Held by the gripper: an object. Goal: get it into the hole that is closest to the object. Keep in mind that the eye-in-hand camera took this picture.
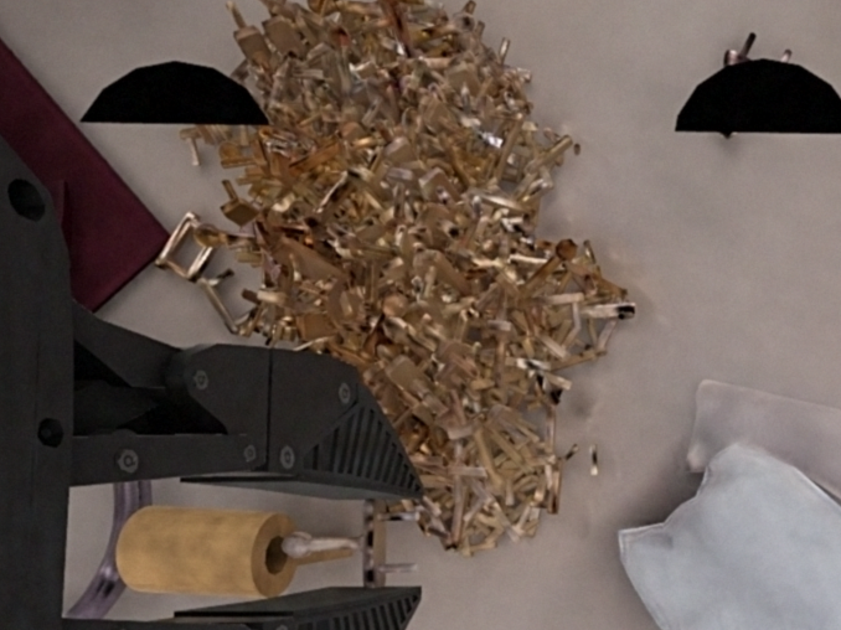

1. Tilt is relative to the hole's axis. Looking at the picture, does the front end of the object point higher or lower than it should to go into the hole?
lower
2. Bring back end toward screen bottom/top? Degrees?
Toward screen bottom, 5°
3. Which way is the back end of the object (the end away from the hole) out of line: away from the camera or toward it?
Toward it
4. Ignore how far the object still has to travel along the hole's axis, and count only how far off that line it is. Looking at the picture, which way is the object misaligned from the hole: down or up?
Up
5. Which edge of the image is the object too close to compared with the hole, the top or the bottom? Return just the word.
top
